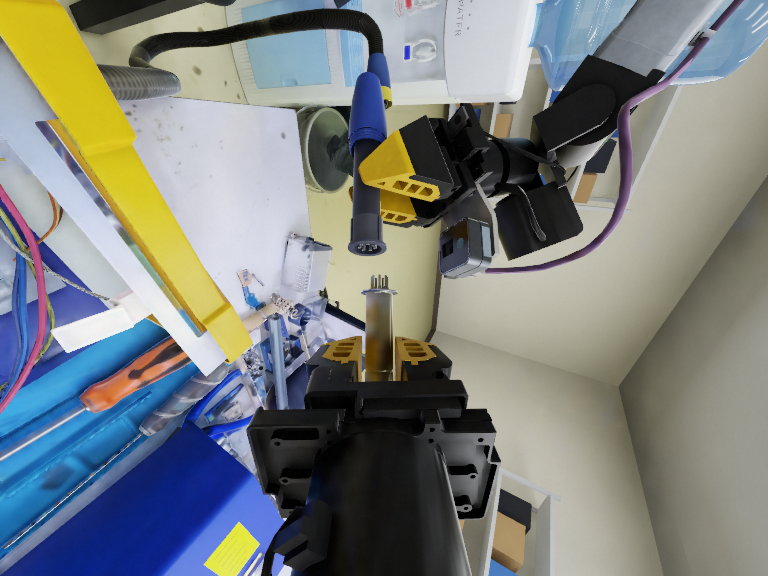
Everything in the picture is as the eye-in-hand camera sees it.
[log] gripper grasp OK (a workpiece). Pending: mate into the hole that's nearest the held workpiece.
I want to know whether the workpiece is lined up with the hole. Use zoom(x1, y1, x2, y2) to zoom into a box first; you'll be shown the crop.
zoom(320, 230, 450, 360)
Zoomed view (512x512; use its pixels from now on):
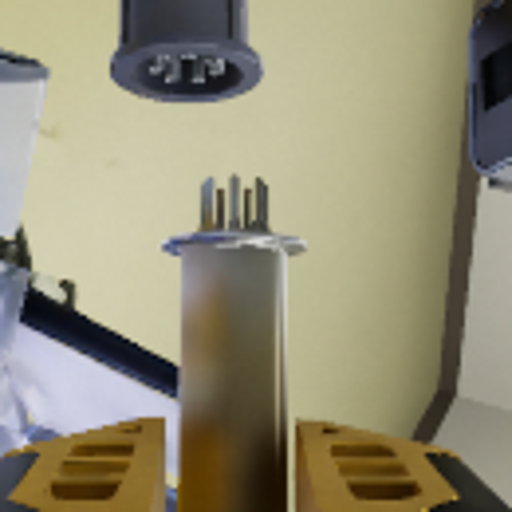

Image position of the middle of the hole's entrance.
(186, 76)

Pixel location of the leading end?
(234, 181)

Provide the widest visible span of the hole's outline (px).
109

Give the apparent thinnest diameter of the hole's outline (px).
42

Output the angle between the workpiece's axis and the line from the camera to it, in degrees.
77

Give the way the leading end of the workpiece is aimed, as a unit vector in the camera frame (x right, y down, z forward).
[0.00, -0.98, 0.18]

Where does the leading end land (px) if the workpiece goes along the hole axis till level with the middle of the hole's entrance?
(234, 94)

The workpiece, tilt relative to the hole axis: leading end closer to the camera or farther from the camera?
closer

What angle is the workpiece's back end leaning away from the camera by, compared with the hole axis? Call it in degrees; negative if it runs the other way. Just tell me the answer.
+4

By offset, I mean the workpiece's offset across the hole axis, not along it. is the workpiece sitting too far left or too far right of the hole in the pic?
too far right

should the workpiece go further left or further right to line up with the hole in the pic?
further left

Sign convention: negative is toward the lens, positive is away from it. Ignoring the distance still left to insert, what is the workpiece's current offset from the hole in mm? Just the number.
9.6

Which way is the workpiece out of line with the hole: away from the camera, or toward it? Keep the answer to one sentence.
It is out of line away from the camera.
